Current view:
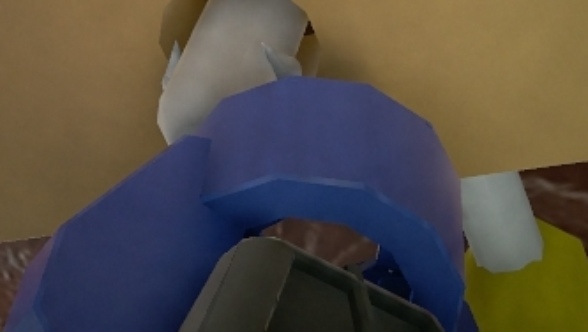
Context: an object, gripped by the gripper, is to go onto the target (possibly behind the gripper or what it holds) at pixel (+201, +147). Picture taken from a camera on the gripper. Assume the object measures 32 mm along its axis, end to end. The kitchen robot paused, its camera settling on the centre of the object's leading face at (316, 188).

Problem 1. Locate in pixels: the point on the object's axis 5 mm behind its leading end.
(312, 230)
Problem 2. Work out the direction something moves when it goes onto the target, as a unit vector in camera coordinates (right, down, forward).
[0.28, -0.54, 0.80]
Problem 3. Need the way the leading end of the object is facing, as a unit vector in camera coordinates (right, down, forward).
[0.15, -0.52, 0.84]
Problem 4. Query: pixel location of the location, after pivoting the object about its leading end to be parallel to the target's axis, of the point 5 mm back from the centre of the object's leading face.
(303, 231)
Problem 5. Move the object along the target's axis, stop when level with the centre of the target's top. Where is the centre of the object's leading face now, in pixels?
(323, 165)
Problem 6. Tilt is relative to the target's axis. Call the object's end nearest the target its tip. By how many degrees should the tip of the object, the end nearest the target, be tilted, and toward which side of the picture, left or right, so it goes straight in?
7° to the right
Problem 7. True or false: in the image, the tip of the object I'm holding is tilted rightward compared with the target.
False
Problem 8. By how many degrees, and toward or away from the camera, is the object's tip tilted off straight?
4 degrees, away from the camera.
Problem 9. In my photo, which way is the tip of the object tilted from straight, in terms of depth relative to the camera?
Away from the camera
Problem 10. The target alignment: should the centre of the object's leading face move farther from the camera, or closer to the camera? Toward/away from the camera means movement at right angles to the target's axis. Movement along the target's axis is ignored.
Farther
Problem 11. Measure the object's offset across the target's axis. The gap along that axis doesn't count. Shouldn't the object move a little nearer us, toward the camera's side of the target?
No
